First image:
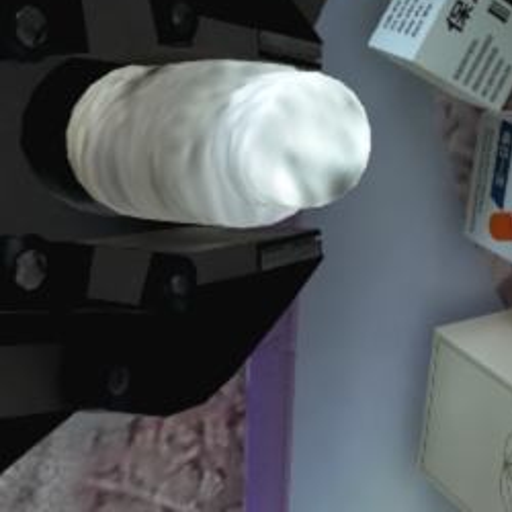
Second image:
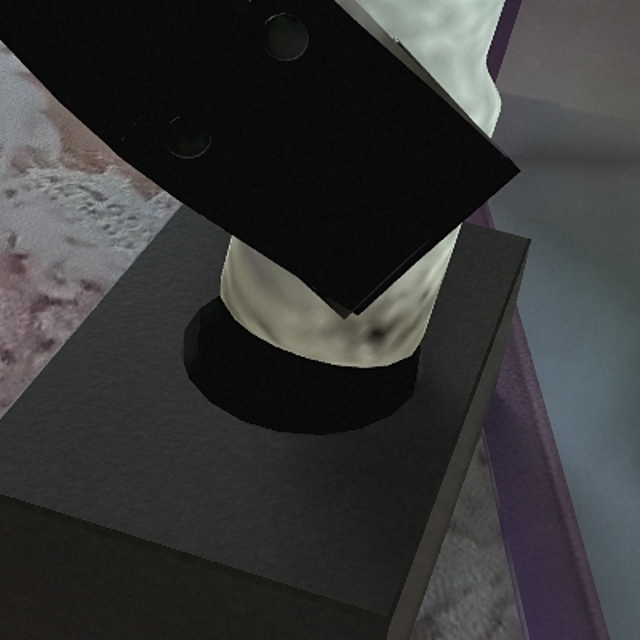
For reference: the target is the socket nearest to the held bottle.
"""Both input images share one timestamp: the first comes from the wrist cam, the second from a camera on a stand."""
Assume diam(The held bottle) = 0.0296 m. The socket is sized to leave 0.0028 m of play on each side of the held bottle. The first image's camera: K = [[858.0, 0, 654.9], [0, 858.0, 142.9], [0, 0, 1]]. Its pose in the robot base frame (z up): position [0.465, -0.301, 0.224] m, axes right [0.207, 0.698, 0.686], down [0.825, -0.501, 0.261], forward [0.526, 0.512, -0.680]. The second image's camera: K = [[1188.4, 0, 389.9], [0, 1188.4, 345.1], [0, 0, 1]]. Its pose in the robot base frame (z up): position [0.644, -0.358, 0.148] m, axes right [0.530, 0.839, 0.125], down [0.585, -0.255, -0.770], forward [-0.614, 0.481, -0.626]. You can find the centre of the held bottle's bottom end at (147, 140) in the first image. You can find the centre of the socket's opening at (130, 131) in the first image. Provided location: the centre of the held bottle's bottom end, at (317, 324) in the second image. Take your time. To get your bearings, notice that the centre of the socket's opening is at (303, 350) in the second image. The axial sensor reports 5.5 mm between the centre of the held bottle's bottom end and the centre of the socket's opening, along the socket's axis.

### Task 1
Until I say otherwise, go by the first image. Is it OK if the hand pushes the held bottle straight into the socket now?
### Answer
Not yet. Tilt the held bottle's tail end 13.8° to the left and 11.9° toward the bottom of the picture, pivoting on its leading end. Then guide it straight in.
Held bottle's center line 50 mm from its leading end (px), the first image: (298, 139)
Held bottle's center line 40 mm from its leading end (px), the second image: (399, 52)
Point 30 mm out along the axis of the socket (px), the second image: (321, 174)
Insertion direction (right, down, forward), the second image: [-0.12, 0.77, 0.63]
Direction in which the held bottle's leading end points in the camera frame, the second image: [-0.29, 0.88, 0.38]
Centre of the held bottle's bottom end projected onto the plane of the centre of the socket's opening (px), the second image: (314, 353)
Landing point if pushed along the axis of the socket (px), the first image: (139, 133)
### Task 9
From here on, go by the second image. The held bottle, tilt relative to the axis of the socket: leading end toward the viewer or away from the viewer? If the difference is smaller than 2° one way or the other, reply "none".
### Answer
Toward
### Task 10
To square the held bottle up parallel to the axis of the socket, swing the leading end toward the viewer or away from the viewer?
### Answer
Away
